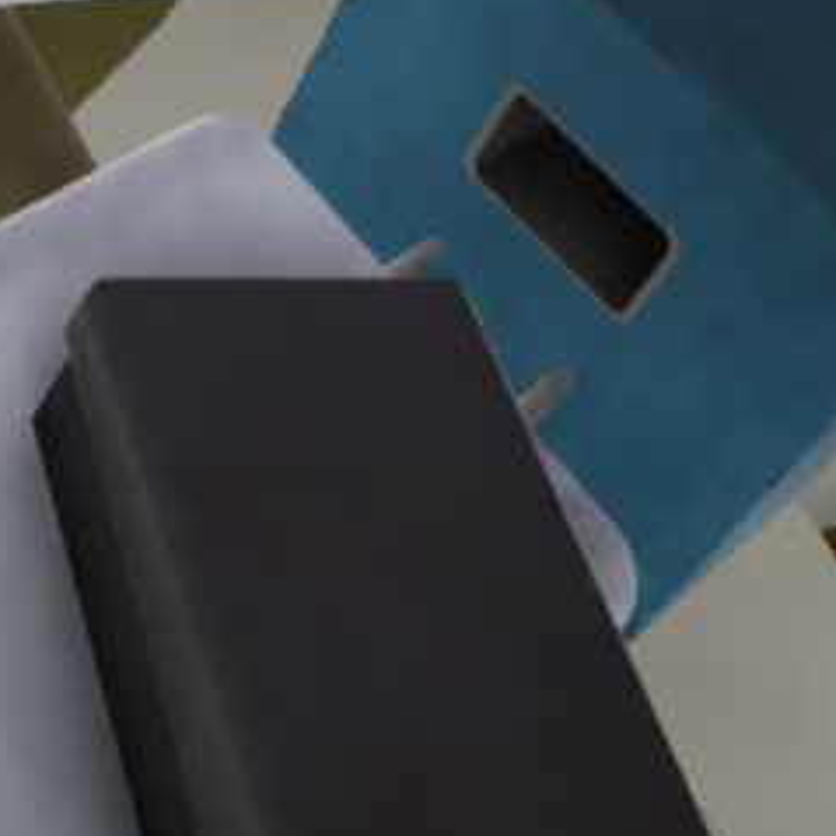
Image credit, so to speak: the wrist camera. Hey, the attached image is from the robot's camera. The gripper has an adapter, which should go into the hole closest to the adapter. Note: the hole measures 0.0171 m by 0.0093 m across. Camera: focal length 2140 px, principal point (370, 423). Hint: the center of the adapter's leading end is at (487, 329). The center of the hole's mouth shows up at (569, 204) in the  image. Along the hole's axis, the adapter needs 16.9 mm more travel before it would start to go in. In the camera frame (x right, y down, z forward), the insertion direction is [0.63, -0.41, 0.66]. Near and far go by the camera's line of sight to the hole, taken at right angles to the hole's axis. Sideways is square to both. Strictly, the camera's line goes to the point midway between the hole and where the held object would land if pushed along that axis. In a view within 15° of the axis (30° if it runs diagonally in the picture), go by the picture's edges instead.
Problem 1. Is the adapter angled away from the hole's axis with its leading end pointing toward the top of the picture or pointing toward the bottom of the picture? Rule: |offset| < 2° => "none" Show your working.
Leading end at (487, 329)
30 mm back along its center line: (207, 520)
If it were straight, that would be at (204, 512)
The difference has a component of 8.9 px toward the bottom of the picture
At about 15.98 px/mm, that's 8.9 / 15.98 = 0.6 mm
Its rear end leans asin(0.6 / 30) = 1° that way, so its leading end points toward the top of the picture
Answer: none
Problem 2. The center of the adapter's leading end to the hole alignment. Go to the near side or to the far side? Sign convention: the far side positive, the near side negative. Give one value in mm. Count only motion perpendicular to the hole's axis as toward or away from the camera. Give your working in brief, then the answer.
Leading end at (487, 329), hole at (569, 204)
Gap along the axis ≈ 16.9 mm
Pushed straight in, it lands at (617, 245)
Its miss has a component of 19.0 px to the near side
Scale that way ≈ 9.89 px/mm
Offset = 19.0 / 9.89 = 1.9 mm
Answer: 1.9
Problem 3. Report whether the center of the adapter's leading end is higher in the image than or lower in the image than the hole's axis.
lower
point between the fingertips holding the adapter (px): (133, 536)
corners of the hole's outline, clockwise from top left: (519, 89), (676, 242), (619, 317), (469, 168)
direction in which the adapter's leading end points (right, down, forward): [0.62, -0.43, 0.66]
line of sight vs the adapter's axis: 45°
